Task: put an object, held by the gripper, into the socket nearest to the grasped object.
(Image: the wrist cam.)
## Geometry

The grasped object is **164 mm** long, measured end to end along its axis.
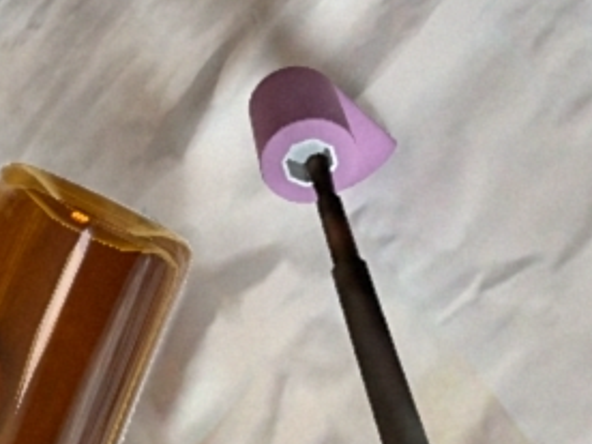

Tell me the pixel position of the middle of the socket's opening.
(310, 162)
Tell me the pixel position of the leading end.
(316, 161)
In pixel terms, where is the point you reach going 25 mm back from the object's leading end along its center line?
(332, 215)
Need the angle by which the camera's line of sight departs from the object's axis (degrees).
34
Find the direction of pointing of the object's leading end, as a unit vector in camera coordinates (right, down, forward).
[-0.26, -0.47, 0.84]
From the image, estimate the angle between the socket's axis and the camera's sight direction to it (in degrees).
34
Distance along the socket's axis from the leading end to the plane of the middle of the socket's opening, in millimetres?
3.7 mm
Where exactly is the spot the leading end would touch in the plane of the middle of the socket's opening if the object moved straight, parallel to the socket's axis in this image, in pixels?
(314, 154)
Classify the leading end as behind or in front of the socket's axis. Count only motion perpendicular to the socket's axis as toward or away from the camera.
in front
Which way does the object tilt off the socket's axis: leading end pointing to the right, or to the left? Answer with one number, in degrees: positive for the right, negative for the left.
0
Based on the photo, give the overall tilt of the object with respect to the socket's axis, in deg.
1
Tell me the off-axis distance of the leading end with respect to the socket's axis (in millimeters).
2.9
